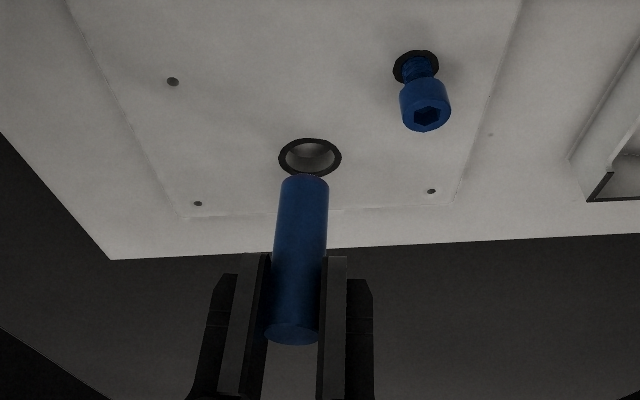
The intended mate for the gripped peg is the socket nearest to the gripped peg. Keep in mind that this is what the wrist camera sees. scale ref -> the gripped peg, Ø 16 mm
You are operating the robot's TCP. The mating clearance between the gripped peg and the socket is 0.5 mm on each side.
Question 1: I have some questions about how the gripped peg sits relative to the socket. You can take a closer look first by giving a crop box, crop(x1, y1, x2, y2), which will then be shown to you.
crop(160, 70, 430, 340)
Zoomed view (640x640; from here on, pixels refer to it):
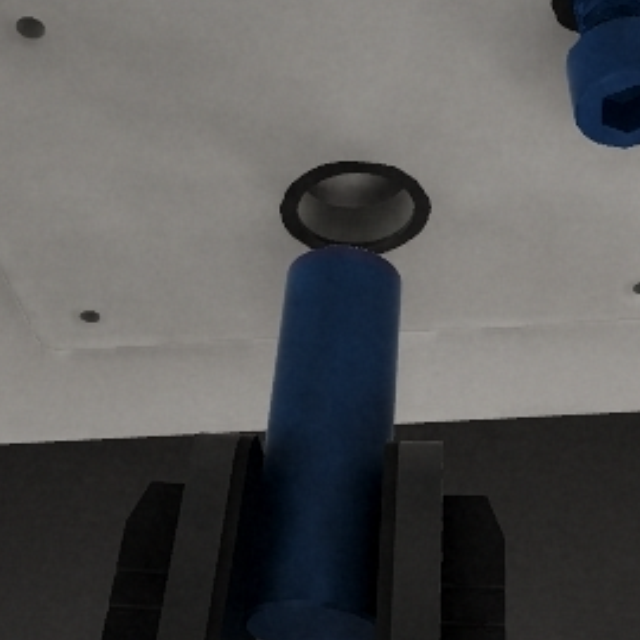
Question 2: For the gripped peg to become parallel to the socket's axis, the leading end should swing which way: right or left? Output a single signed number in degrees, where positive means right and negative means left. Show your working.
Leading end at (344, 279)
30 mm back along its center line: (326, 474)
If it were straight, that would be at (349, 476)
The difference has a component of 22.8 px left
At about 8.13 px/mm, that's 22.8 / 8.13 = 2.8 mm
Its tail end leans asin(2.8 / 30) = 5° that way, so its leading end points right
So: -5
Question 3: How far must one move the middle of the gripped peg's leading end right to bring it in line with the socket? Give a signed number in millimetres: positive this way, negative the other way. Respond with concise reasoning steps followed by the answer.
Leading end at (344, 279), socket at (355, 212)
Gap along the axis ≈ 13.4 mm
Pushed straight in, it lands at (342, 204)
Its miss has a component of 13.2 px left
Scale that way ≈ 6.87 px/mm
Offset = 13.2 / 6.87 = 1.9 mm
So: 1.9
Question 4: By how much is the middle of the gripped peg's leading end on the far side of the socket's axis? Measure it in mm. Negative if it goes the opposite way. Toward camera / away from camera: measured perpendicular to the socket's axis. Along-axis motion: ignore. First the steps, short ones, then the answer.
Leading end at (344, 279), socket at (355, 212)
Gap along the axis ≈ 13.4 mm
Pushed straight in, it lands at (342, 204)
Its miss has a component of 7.7 px toward the camera
Scale that way ≈ 4.39 px/mm
Offset = 7.7 / 4.39 = 1.8 mm
So: -1.8
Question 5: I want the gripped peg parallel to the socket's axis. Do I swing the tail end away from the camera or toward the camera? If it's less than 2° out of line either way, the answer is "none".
none
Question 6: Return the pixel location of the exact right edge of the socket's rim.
(414, 210)
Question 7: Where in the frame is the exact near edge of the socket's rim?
(355, 172)
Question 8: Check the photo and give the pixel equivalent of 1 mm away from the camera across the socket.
4.3
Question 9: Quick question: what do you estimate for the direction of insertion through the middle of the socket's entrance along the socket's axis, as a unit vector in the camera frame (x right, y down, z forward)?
[-0.04, -0.82, 0.57]
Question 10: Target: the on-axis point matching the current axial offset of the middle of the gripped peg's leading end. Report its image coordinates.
(358, 286)
